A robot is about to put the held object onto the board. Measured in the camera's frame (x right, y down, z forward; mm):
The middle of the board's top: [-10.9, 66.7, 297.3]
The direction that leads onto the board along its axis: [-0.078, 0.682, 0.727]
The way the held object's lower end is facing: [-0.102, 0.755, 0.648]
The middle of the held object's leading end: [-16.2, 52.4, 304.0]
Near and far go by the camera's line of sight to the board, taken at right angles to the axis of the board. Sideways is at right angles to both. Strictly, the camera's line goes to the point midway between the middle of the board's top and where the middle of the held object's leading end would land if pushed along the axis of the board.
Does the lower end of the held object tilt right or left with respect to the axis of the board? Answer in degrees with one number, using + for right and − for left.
-1
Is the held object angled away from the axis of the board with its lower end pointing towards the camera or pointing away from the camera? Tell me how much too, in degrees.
6 degrees towards
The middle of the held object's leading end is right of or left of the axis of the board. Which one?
left
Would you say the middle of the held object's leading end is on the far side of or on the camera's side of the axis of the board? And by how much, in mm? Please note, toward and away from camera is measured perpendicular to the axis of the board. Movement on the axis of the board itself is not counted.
14.7 mm to the far side
